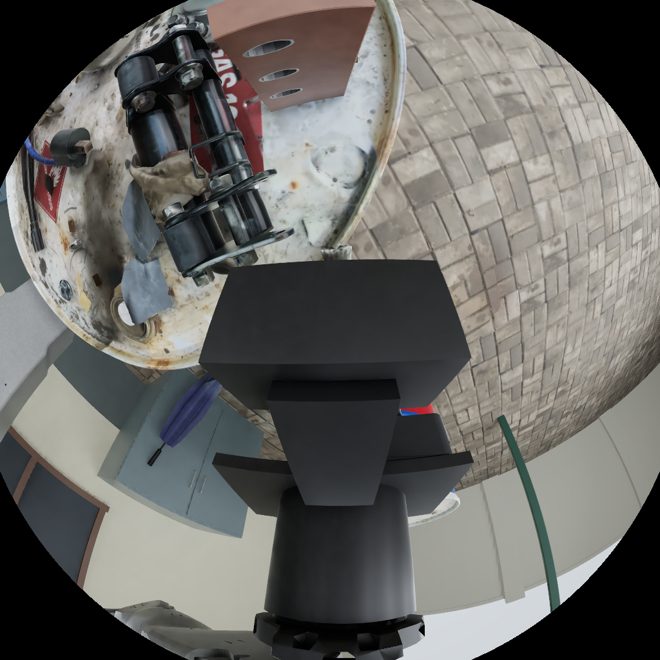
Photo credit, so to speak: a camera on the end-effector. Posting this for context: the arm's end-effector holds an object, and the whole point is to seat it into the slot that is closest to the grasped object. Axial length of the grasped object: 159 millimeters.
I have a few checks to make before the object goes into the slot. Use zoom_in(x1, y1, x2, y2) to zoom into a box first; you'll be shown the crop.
zoom_in(190, 0, 480, 290)
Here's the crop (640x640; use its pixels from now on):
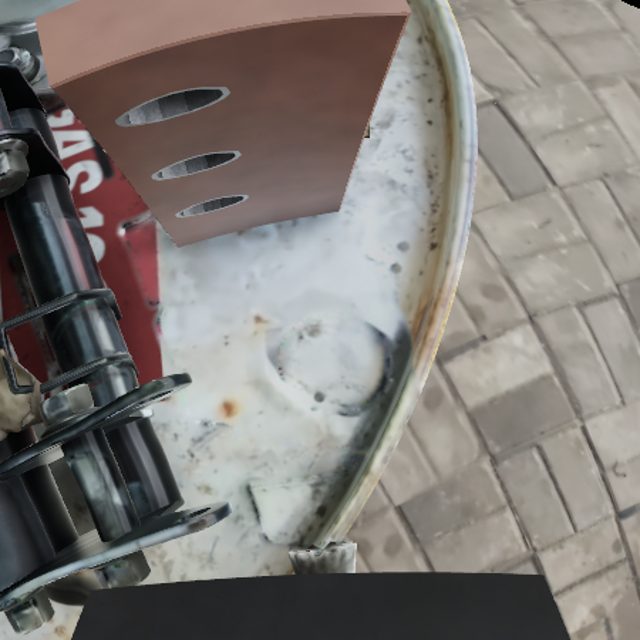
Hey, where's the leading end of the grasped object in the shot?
[322, 543]
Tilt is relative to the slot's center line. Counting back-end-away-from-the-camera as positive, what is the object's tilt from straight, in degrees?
3.1 degrees
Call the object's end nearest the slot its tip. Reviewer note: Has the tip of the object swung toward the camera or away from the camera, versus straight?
The tip has swung 3.1° toward the camera.
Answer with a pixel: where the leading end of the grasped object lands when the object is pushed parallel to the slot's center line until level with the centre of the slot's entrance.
[218, 146]
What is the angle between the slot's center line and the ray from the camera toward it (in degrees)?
63.1 deg
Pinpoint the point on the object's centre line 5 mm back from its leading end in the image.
[323, 563]
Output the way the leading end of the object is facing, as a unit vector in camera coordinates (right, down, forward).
[-0.06, -0.80, -0.60]
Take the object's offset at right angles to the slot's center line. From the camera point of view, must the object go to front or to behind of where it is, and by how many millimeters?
To behind, 7.1 mm
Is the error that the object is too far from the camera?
No
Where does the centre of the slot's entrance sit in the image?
[196, 164]
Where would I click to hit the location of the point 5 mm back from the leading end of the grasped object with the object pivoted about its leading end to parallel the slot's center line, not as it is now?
[327, 563]
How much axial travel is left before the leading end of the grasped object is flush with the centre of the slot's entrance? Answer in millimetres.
101.6 mm
